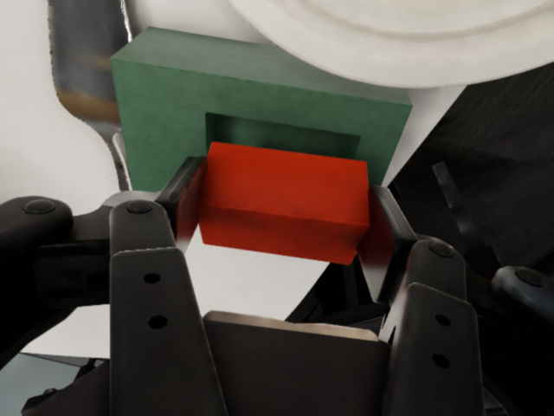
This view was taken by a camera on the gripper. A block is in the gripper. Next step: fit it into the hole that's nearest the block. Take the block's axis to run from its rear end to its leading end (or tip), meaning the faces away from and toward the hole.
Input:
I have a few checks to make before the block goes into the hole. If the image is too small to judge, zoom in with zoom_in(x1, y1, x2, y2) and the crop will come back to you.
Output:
zoom_in(140, 0, 470, 330)
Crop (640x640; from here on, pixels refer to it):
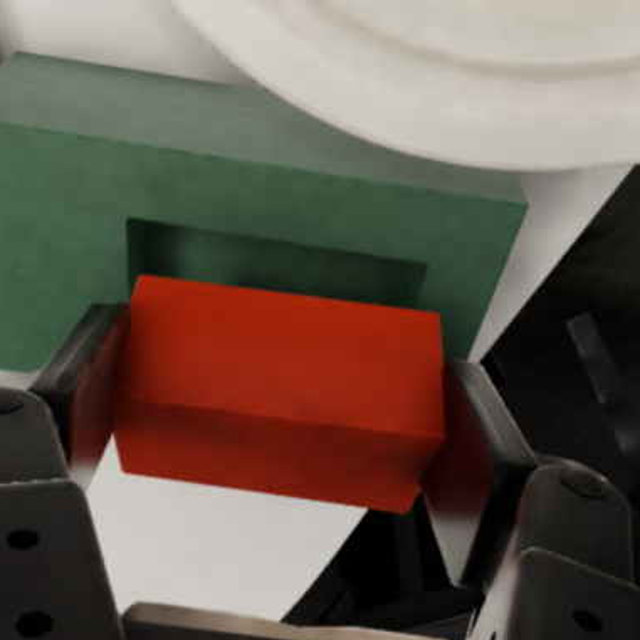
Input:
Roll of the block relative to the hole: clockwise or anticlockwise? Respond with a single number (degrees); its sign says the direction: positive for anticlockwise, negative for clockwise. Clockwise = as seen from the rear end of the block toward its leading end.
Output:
1
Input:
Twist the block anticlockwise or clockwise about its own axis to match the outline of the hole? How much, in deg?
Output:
1 deg clockwise
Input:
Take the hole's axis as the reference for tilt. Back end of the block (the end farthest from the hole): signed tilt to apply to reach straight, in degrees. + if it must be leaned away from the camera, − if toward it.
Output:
-13°
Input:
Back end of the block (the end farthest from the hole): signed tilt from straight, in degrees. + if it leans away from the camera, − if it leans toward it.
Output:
13°
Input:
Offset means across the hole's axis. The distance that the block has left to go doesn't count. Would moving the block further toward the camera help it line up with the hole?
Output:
Yes
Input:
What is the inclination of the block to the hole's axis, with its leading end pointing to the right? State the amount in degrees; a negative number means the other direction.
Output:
0
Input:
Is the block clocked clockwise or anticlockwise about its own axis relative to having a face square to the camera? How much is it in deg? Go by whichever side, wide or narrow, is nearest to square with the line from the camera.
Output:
1 deg clockwise
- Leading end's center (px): (282, 339)
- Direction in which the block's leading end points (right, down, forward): [0.10, -0.81, 0.58]
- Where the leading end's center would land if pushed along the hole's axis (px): (285, 313)
